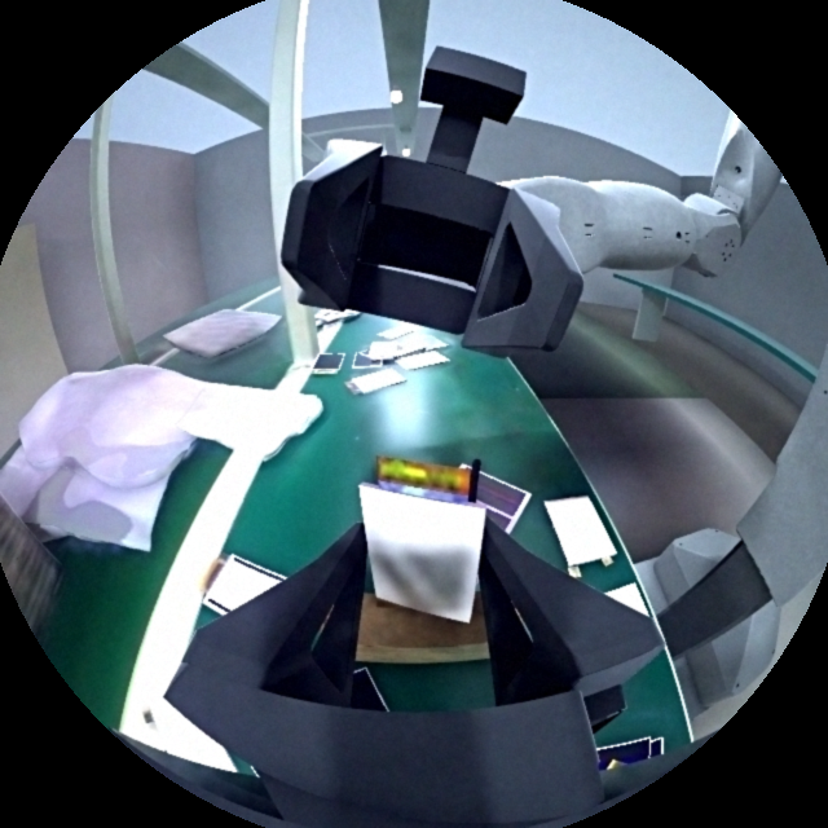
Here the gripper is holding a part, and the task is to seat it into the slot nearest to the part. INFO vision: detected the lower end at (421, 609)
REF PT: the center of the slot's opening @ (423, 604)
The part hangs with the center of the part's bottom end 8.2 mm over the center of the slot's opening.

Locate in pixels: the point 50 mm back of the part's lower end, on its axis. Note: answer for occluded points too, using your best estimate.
(420, 527)

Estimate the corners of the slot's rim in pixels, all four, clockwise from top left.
(376, 600), (470, 598), (471, 605), (376, 607)

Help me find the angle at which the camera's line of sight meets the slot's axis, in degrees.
21 degrees

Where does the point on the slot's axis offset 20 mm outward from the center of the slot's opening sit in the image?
(424, 588)

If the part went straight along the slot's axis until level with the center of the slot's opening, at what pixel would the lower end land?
(421, 614)

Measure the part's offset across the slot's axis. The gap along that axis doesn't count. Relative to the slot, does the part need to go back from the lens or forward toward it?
Back from the lens, 6 mm.

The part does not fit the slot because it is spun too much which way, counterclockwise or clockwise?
clockwise

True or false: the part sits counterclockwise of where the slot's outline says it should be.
False.

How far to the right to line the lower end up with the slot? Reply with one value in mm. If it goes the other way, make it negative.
1

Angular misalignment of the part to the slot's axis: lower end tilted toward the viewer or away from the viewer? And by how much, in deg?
toward, 15 degrees

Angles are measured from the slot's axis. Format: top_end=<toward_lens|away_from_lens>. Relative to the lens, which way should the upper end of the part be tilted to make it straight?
top_end=toward_lens

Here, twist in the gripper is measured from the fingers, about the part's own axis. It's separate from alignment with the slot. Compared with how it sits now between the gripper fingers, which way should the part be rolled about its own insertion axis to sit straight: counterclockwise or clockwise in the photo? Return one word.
counterclockwise

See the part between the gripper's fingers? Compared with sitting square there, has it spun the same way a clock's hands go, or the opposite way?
It has spun the same way as a clock's hands, by 21°.

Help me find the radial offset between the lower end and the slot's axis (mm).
6 mm
